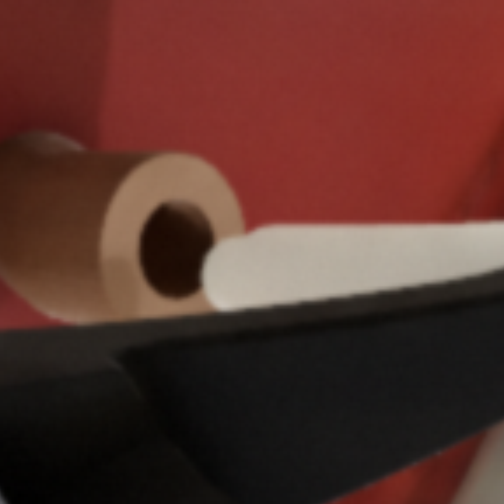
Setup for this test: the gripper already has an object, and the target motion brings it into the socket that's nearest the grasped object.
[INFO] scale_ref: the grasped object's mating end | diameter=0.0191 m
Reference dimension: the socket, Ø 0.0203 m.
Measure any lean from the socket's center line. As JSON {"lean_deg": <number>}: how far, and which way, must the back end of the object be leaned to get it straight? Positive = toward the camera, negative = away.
{"lean_deg": -19}
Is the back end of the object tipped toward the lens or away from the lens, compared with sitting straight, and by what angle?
Toward the lens, 19°
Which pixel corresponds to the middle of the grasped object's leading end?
(237, 275)
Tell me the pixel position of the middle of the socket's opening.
(178, 249)
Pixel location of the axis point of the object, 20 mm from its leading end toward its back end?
(289, 282)
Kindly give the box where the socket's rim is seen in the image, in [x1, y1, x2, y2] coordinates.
[138, 199, 215, 299]
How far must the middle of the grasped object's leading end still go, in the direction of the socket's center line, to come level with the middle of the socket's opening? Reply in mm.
18.3 mm
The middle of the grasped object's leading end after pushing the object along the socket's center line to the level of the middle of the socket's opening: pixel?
(174, 267)
